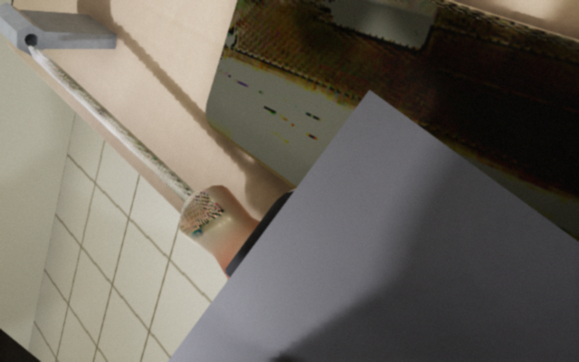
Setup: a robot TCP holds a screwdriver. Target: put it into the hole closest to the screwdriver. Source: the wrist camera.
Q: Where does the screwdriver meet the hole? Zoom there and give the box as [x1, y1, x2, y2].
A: [0, 0, 100, 100]
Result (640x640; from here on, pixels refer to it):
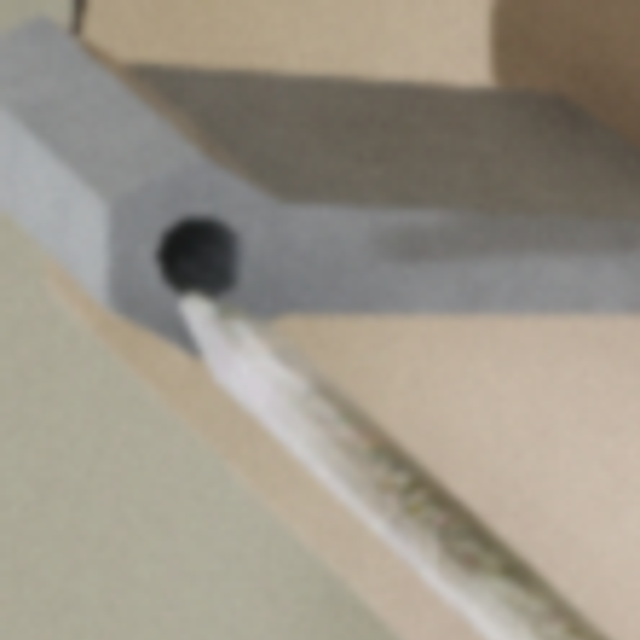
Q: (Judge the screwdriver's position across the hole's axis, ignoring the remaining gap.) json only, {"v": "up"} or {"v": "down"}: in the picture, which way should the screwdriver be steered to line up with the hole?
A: {"v": "up"}
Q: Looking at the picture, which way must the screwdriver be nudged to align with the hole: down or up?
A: Up
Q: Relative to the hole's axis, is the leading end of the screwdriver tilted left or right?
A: Left
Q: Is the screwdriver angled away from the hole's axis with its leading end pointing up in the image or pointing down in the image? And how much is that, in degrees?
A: 8° up
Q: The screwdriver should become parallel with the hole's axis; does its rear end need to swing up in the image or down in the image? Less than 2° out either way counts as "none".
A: Up
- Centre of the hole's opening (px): (201, 258)
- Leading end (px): (194, 305)
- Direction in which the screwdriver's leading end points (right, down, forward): [-0.69, -0.54, 0.48]
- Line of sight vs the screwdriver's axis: 34°
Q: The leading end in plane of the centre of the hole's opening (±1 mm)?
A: No
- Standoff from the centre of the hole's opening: 6 mm
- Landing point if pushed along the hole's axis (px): (168, 280)
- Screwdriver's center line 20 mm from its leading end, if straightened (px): (294, 400)
